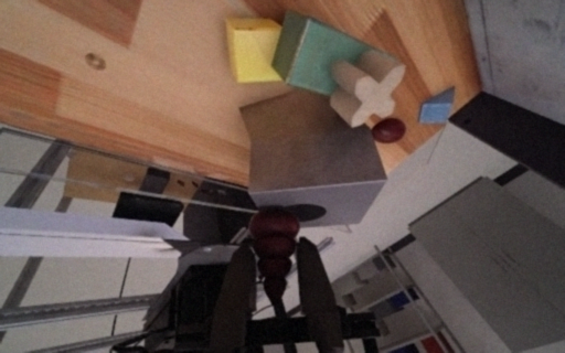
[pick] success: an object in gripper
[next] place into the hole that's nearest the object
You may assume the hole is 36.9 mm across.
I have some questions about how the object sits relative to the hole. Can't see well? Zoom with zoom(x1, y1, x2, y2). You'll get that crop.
zoom(200, 193, 360, 353)
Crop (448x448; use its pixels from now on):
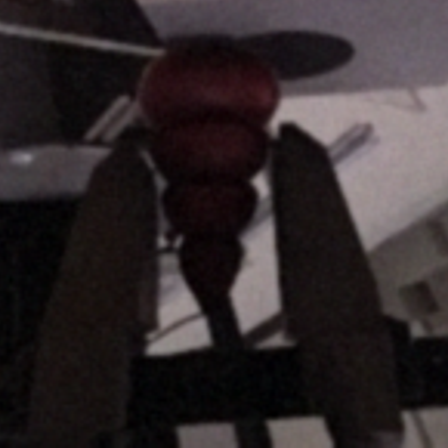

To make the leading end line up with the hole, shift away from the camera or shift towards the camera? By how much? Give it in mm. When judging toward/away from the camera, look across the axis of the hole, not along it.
Hard to tell from this view: somewhere between 1.0 mm towards and 9.0 mm away. A closer look or another angle would help.

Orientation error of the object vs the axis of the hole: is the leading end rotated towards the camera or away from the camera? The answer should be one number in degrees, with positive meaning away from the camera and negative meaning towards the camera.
8

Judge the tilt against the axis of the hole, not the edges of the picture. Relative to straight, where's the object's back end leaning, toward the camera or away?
It's leaning toward the camera.

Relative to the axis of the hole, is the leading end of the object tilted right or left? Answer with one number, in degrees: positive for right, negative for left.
0

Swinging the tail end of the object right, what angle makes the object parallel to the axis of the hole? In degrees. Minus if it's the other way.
0

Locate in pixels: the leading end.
(209, 68)

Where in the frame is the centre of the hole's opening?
(282, 58)

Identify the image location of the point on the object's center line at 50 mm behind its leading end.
(210, 303)

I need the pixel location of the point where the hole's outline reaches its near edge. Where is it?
(285, 30)

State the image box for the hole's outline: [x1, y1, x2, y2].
[210, 30, 355, 81]

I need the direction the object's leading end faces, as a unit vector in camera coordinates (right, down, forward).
[-0.03, -0.78, 0.62]

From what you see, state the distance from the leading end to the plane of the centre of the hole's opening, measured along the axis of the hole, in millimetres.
2.8 mm

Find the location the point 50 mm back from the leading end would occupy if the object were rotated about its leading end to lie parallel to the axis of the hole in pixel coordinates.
(212, 305)

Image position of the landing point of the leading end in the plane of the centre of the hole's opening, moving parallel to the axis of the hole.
(208, 57)
